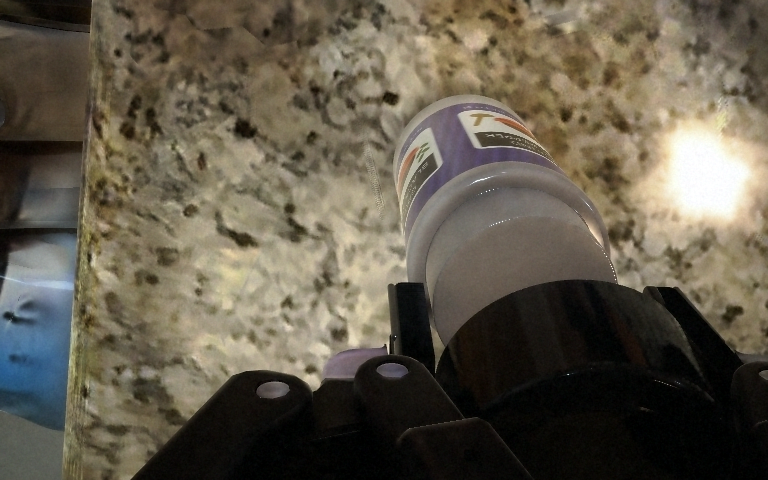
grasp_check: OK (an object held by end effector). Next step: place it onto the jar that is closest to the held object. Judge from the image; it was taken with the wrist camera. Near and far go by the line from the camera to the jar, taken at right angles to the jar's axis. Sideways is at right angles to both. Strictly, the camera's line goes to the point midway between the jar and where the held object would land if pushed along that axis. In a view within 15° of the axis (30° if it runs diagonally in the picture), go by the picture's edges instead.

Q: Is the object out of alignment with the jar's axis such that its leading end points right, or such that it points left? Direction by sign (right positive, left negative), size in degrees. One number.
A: 5
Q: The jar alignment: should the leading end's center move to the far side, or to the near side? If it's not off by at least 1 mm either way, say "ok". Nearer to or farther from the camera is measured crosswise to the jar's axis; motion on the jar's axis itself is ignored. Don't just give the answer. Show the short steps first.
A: Leading end at (561, 382), jar at (525, 303)
Gap along the axis ≈ 27.5 mm
Pushed straight on, it lands at (529, 312)
Its miss has a component of 9.2 px to the far side
Scale that way ≈ 4.27 px/mm
Offset = 9.2 / 4.27 = 2.2 mm
=> near side
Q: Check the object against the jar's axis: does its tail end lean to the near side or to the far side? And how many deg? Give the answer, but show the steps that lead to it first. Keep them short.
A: If it were straight, the object would be seen about 34° from end-on
It's seen about 45° from end-on
Its tail end leans 45 - 34 = 11° to the far side, so its leading end points to the near side
=> 11° to the far side
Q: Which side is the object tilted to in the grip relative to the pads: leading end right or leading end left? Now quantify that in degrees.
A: 1° left
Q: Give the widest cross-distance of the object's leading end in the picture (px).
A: 258
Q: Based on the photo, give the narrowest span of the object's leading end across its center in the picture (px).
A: 187
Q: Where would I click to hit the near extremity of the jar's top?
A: (490, 224)
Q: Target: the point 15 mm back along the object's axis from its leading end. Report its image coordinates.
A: (579, 447)
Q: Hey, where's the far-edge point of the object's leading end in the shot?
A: (598, 461)
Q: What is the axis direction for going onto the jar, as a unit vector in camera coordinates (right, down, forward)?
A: [-0.03, -0.36, 0.93]
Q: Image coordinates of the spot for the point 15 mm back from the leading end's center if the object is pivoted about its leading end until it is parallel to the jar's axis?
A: (583, 432)
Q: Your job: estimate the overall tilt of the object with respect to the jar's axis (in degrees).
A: 11
